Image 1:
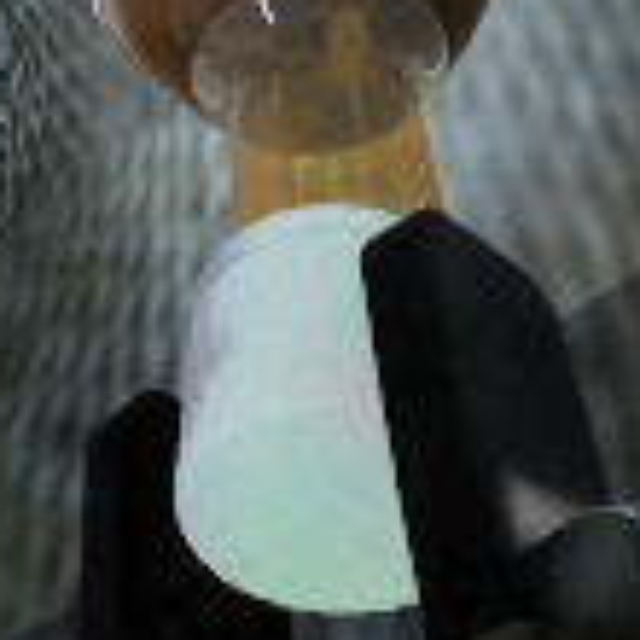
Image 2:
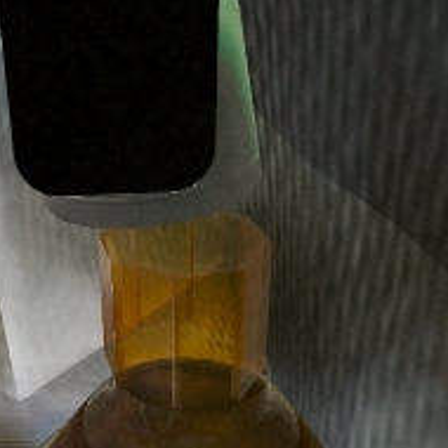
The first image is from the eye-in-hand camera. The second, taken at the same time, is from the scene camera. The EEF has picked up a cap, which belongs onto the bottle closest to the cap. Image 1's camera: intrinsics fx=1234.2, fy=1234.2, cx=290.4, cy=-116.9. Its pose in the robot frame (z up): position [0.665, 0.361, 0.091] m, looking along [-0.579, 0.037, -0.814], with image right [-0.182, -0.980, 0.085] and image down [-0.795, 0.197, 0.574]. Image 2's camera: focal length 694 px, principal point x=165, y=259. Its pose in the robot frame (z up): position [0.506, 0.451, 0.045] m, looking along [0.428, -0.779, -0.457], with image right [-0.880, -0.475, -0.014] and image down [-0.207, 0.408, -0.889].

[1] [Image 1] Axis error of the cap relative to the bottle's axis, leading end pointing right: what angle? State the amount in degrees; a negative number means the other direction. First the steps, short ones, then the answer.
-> Leading end at x=333, y=310
20 mm back along its center line: x=339, y=482
If it were straight, that would be at x=358, y=492
The difference has a component of 16.4 px left
At about 10.71 px/mm, that's 16.4 / 10.71 = 1.5 mm
Its rear end leans asin(1.5 / 20) = 4° that way, so its leading end points right
=> 4

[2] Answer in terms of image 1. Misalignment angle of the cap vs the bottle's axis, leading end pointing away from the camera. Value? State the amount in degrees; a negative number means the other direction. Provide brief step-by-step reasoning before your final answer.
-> If it were straight, the cap would be seen about 55° from end-on
It's seen about 49° from end-on
Its rear end leans 55 - 49 = 6° closer to the camera, so its leading end points farther from the camera
=> 6

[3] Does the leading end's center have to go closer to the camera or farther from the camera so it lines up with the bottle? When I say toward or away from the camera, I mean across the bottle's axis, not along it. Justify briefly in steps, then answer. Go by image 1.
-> Image 1: leading end at x=333, y=310, bottle at x=348, y=264
Image 2: leading end at x=151, y=183, bottle at x=183, y=237
Let g be the gap along the axis, d the offset away from image 1's camera, and s the offset to the right in image 1
s ≈ -2.3 mm
In image 1 it looks 4.4 mm out along the axis: 0.8 g + 0.6 d + 0.01 s = 4.4
In image 2 it looks 7.6 mm out along the axis: 0.9 g - 0.22 d + 0.37 s = 7.6
Solving: g = 8.4 mm, d = -3.9 mm
=> Farther
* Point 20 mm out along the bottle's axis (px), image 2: x=183, y=102
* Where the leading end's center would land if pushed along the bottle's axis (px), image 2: x=152, y=237
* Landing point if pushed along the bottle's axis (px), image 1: x=325, y=246
